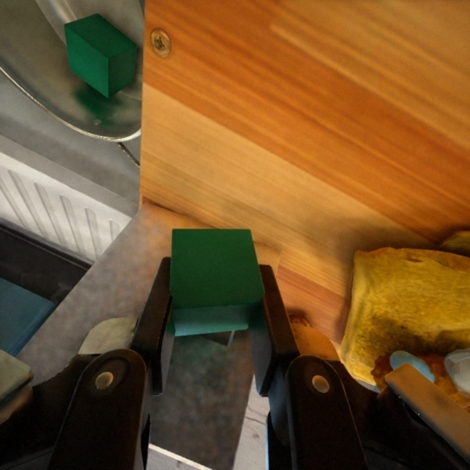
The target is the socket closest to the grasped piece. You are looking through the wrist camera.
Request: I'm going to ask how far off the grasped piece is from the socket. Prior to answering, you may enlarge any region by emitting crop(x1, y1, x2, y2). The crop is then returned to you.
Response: crop(130, 230, 310, 410)
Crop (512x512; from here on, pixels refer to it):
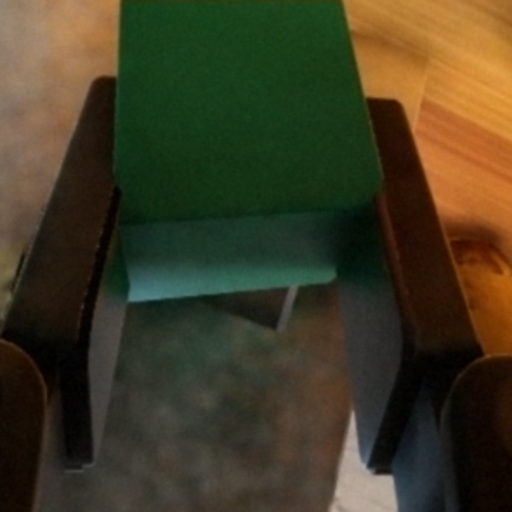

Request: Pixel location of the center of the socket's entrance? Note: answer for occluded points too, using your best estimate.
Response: (222, 199)

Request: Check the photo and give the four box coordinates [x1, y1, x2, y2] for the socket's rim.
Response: [85, 89, 338, 334]

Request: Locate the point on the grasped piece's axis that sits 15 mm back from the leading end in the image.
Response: (233, 146)

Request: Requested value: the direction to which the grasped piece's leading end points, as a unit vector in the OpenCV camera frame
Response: [-0.18, 0.61, 0.77]

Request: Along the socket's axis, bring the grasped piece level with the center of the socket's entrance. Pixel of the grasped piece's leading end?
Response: (220, 203)

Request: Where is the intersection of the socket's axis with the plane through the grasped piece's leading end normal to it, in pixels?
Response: (225, 187)

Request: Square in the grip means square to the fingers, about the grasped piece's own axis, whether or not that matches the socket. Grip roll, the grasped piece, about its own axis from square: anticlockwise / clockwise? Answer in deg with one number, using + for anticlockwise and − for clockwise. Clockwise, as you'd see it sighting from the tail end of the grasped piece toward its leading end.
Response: +8.1

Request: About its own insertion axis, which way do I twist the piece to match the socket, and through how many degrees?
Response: Clockwise, through 25.3 degrees.

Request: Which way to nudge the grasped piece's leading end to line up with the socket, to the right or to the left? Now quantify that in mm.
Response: 0.2 mm right

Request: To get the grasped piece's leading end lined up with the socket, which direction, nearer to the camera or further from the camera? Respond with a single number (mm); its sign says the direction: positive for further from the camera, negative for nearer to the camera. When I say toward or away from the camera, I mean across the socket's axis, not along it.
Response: +0.7

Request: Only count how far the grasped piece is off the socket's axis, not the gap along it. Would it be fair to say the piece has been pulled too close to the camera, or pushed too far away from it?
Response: pulled

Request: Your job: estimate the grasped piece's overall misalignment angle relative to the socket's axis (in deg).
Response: 1.0
